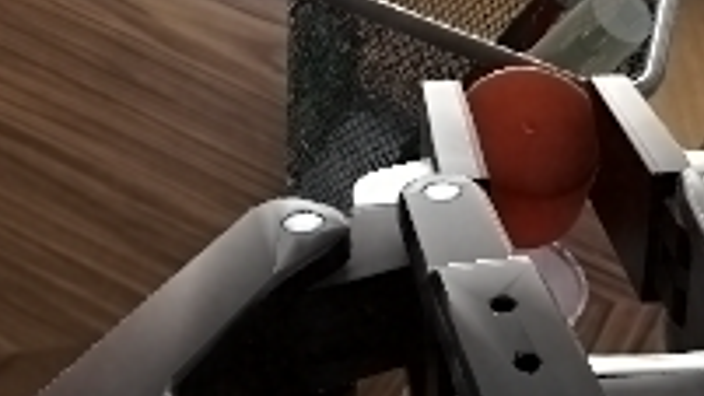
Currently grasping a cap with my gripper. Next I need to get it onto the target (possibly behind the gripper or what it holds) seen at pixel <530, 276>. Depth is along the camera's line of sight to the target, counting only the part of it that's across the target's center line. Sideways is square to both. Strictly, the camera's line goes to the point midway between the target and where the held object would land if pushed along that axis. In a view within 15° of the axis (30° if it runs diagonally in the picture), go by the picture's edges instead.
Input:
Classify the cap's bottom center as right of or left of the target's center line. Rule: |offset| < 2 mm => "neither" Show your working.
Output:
Bottom at [514, 185], target at [530, 276]
Gap along the axis ≈ 18.7 mm
Pushed straight on, it lands at [485, 246]
Its miss has a component of 54.2 px left
Scale that way ≈ 5.18 px/mm
Offset = 54.2 / 5.18 = 10.5 mm
Final answer: left

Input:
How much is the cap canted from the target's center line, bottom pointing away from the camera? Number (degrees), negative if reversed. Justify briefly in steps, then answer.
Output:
If it were straight, the cap would be seen about 46° from end-on
It's seen about 29° from end-on
Its tail end leans 46 - 29 = 17° toward the camera, so its bottom points away from the camera
Final answer: 17

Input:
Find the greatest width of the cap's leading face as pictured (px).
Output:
142 px

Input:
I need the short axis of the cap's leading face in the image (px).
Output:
123 px

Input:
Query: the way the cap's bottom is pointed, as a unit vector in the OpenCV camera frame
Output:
[0.00, 0.57, 0.82]

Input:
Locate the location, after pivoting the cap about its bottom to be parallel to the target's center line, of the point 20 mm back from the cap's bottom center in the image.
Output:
[549, 110]
